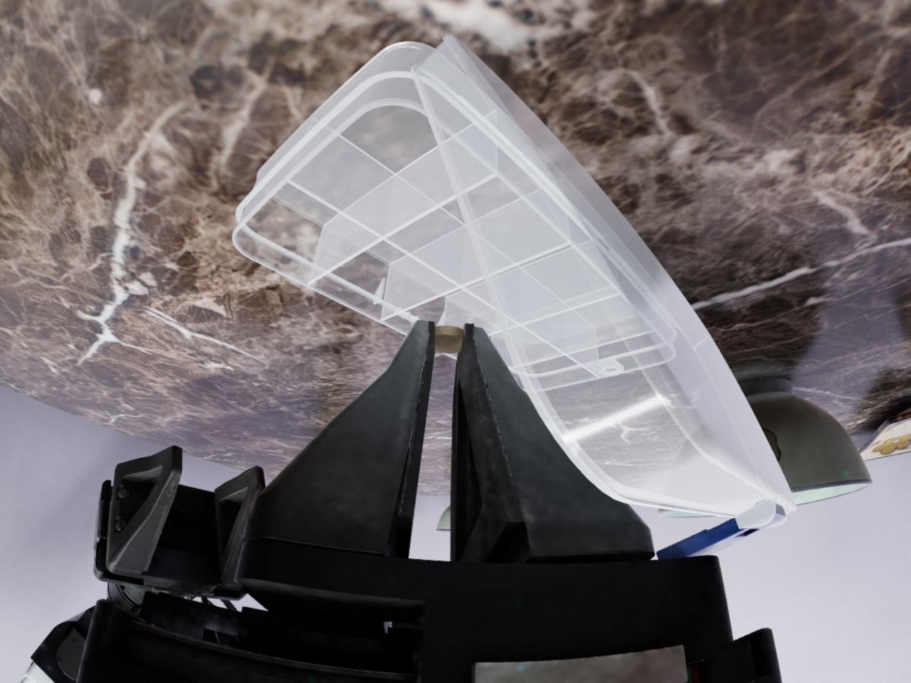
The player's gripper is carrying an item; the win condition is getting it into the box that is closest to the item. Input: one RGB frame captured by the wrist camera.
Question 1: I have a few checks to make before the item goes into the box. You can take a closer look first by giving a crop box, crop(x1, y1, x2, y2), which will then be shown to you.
crop(350, 180, 560, 390)
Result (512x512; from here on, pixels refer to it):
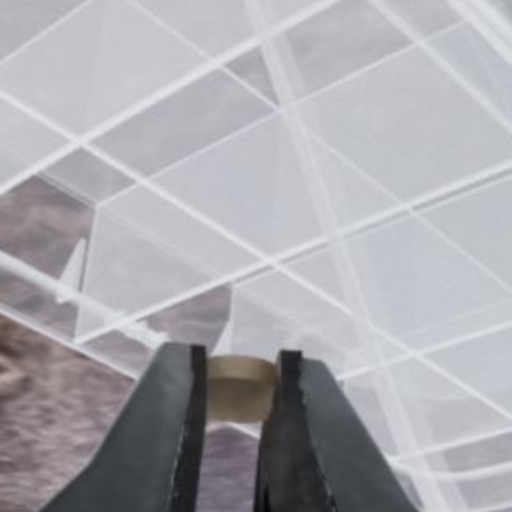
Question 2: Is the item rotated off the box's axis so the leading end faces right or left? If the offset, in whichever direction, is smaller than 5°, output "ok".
ok
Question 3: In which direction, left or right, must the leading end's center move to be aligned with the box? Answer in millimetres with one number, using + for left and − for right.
-0.3
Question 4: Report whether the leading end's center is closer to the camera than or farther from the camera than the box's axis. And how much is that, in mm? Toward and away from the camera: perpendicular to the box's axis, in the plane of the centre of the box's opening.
0.1 mm farther
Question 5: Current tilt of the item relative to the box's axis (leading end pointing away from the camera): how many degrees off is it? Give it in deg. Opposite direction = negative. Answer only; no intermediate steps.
0.7
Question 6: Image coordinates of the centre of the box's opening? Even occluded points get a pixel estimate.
(242, 349)
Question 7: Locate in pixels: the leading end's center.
(238, 367)
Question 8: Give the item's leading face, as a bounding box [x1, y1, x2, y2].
[186, 342, 289, 389]
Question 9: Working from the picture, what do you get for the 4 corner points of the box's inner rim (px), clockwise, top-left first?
(78, 344), (269, 264), (410, 354), (220, 414)
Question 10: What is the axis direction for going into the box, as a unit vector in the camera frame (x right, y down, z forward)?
[0.06, -0.91, 0.42]
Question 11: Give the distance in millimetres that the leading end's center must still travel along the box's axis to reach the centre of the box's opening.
2.3 mm
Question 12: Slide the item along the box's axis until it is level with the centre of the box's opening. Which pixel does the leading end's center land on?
(239, 349)
